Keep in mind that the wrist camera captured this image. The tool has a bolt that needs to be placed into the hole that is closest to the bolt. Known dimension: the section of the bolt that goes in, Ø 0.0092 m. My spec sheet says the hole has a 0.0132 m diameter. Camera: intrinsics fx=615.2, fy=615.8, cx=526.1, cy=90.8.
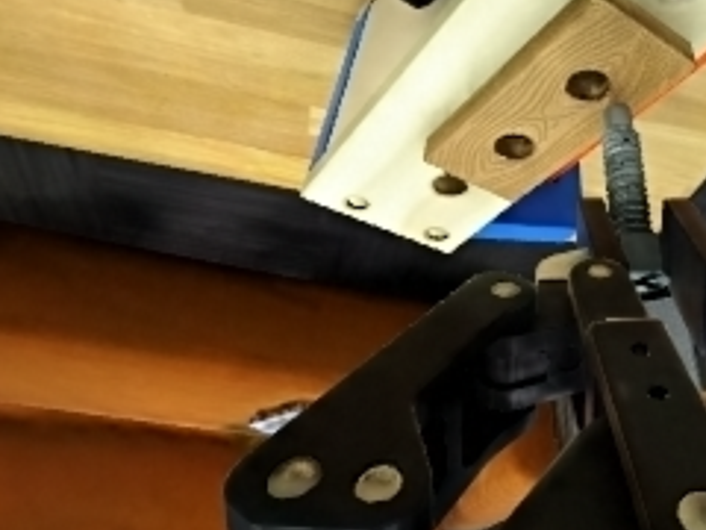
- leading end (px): [616, 110]
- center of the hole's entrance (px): [588, 86]
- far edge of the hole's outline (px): [590, 101]
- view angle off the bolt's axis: 58°
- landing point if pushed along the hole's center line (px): [615, 99]
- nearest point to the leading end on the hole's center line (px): [589, 97]
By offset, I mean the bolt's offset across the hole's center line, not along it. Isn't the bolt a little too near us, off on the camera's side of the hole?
No
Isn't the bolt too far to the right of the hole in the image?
Yes
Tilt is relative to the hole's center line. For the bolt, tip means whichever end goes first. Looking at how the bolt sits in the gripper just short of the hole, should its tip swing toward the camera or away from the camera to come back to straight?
Its tip should swing 11° away from the camera.
